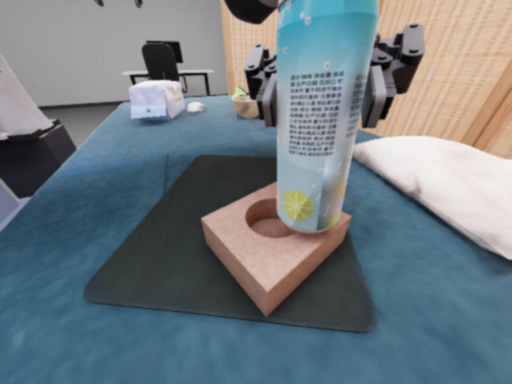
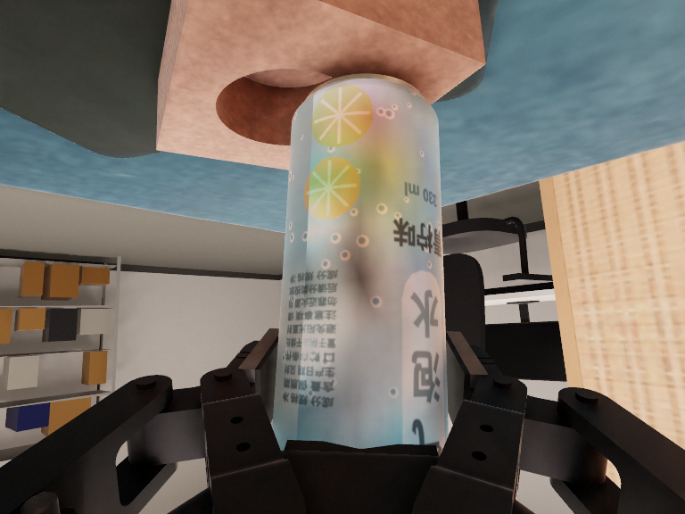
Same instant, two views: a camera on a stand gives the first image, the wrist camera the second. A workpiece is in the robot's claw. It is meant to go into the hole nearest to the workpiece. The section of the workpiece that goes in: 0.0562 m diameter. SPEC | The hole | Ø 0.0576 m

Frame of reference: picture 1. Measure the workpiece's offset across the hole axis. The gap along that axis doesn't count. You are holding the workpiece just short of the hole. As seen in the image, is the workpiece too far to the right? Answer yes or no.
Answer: Yes
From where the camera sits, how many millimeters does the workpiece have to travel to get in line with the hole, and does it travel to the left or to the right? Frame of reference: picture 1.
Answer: 29.9 mm, to the left
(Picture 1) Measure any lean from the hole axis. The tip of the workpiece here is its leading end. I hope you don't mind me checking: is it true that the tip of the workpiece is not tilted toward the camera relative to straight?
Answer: No
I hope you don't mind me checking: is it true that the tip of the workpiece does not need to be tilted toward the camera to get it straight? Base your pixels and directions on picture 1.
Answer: Yes
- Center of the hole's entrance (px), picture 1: (274, 215)
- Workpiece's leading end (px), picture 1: (306, 216)
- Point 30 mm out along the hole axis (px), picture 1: (276, 190)
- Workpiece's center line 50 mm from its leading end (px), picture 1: (311, 166)
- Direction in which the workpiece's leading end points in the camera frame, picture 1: [0.06, 0.87, 0.49]
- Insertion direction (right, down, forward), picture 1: [0.01, 0.82, 0.57]
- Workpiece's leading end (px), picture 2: (364, 114)
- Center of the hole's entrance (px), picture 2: (289, 113)
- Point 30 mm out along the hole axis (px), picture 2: (291, 185)
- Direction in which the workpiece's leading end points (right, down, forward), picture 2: [0.03, -0.97, 0.23]
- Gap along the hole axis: 4.4 mm
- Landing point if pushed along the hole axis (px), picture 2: (363, 103)
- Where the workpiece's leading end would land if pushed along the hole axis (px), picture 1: (306, 219)
